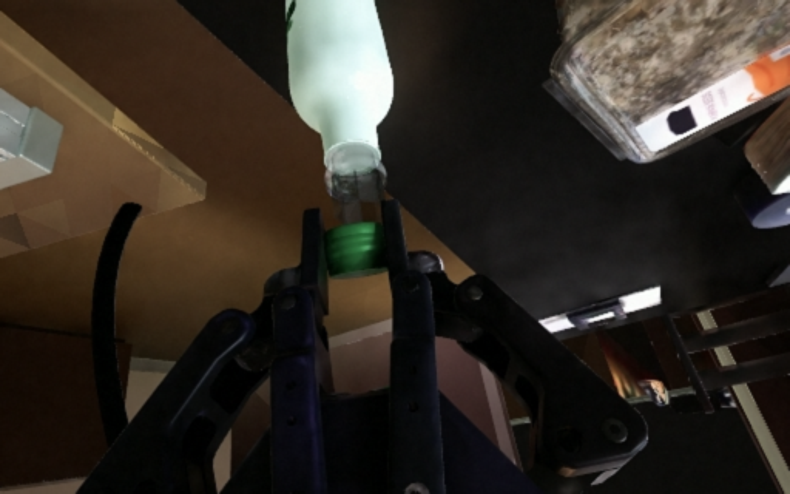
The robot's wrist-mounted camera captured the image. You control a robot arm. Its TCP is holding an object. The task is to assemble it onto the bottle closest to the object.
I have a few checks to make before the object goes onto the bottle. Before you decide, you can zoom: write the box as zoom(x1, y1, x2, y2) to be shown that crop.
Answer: zoom(280, 160, 440, 320)
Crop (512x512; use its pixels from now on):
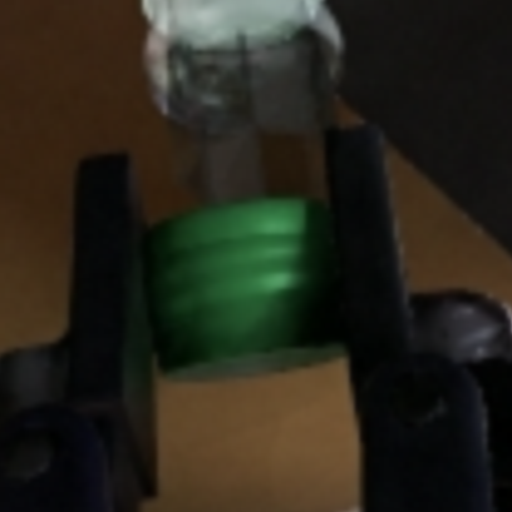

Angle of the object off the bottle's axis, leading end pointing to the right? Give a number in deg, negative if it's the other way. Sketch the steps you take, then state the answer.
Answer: Leading end at [242, 222]
10 mm back along its center line: [253, 303]
If it were straight, that would be at [251, 296]
The difference has a component of 0.1 px to the right
At about 8.38 px/mm, that's 0.1 / 8.38 = 0.0 mm
Its tail end leans asin(0.0 / 10) = 0° that way
Answer: 0

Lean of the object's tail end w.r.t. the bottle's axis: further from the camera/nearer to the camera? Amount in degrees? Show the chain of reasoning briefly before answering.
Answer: If it were straight, the object would be seen about 61° from end-on
It's seen about 78° from end-on
Its tail end leans 78 - 61 = 17° further from the camera, so its leading end points nearer to the camera
Answer: further, 17 deg

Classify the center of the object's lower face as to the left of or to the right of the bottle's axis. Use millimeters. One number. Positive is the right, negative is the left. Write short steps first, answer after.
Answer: Leading end at [242, 222], bottle at [260, 170]
Gap along the axis ≈ 6.9 mm
Pushed straight on, it lands at [236, 174]
Its miss has a component of 24.2 px to the left
Scale that way ≈ 8.06 px/mm
Offset = 24.2 / 8.06 = 3.0 mm
Answer: -3.0

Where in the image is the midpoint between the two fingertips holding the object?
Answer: [245, 193]

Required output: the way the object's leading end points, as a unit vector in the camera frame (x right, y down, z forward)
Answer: [-0.15, -0.98, 0.16]

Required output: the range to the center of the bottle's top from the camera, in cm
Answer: 16.4 cm

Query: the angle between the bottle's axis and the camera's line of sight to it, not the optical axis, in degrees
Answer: 59 deg
